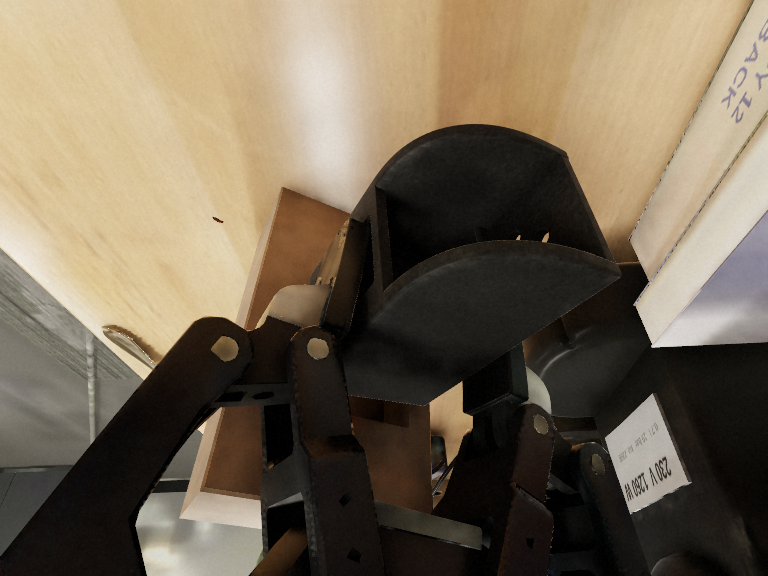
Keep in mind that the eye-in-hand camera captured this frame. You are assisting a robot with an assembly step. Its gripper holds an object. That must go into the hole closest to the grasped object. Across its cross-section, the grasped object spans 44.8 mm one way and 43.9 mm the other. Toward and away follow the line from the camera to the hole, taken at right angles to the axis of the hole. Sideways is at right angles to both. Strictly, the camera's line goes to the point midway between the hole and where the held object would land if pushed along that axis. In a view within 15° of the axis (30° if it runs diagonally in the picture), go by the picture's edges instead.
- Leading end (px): [366, 339]
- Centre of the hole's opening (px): [354, 353]
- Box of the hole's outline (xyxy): [281, 283, 409, 429]
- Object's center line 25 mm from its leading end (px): [401, 303]
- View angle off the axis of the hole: 37°
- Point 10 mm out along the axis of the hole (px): [365, 340]
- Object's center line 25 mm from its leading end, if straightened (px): [400, 303]
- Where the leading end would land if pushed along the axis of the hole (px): [356, 349]

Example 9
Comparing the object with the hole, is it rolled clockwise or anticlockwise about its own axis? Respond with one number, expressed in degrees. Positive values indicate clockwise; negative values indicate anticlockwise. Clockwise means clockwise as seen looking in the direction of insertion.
-6

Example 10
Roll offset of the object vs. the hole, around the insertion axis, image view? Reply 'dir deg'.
ccw 6

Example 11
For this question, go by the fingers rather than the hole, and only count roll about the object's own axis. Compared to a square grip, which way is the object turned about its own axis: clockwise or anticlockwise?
Anticlockwise

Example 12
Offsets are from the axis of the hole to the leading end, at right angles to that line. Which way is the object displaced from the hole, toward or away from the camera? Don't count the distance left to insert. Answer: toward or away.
away

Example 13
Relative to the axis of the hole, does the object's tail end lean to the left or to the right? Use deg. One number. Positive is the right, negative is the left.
1

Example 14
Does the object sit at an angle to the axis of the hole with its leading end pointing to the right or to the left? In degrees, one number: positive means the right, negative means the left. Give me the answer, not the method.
-1
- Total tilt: 1°
